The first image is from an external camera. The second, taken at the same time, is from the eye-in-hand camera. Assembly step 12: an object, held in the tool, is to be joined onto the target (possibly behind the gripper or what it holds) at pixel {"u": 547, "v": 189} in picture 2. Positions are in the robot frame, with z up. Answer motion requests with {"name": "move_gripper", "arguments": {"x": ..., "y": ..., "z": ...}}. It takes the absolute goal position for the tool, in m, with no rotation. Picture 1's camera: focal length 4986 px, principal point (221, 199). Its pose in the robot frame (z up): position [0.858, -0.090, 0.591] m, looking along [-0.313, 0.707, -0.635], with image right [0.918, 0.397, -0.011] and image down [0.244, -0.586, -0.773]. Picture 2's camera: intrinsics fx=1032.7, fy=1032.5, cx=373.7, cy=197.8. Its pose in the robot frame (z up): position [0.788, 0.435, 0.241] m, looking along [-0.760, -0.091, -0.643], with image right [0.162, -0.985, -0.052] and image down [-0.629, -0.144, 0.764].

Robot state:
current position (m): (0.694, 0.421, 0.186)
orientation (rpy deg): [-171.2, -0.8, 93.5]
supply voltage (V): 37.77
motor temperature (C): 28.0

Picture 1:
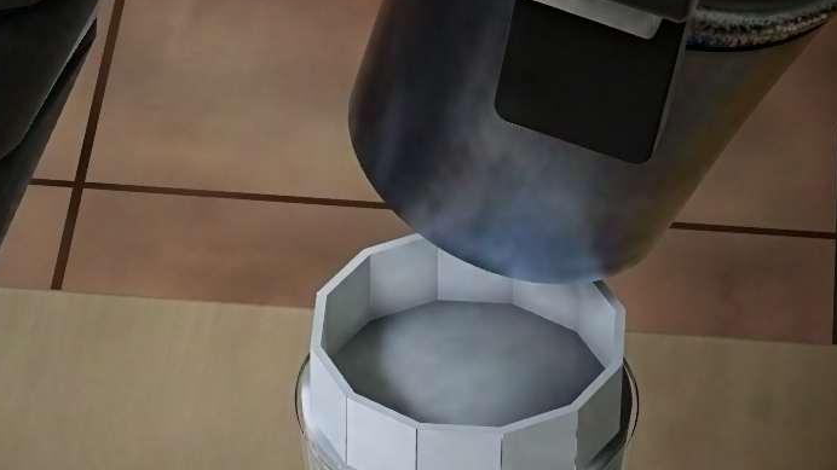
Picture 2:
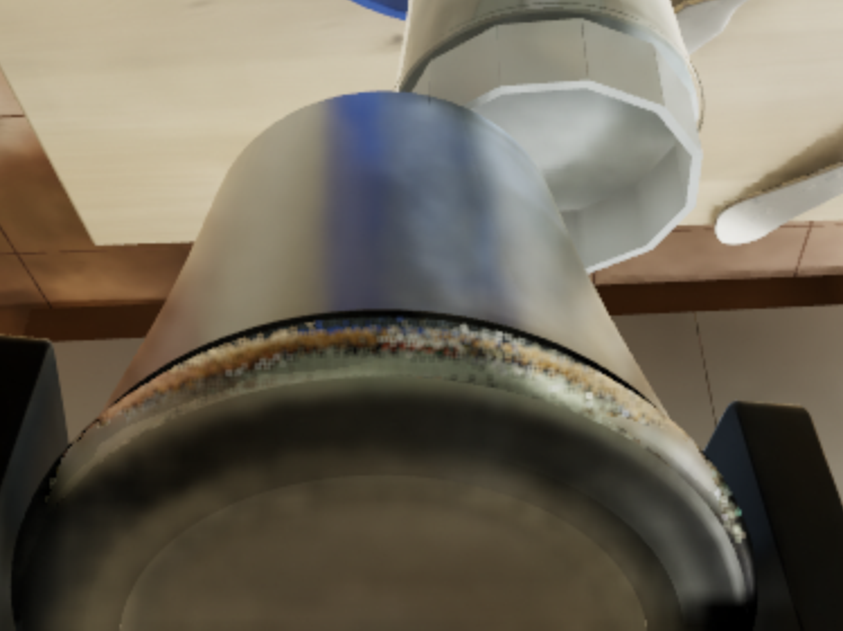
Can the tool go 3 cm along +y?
{"name": "move_gripper", "arguments": {"x": 0.694, "y": 0.451, "z": 0.186}}

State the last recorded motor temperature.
28.0 C
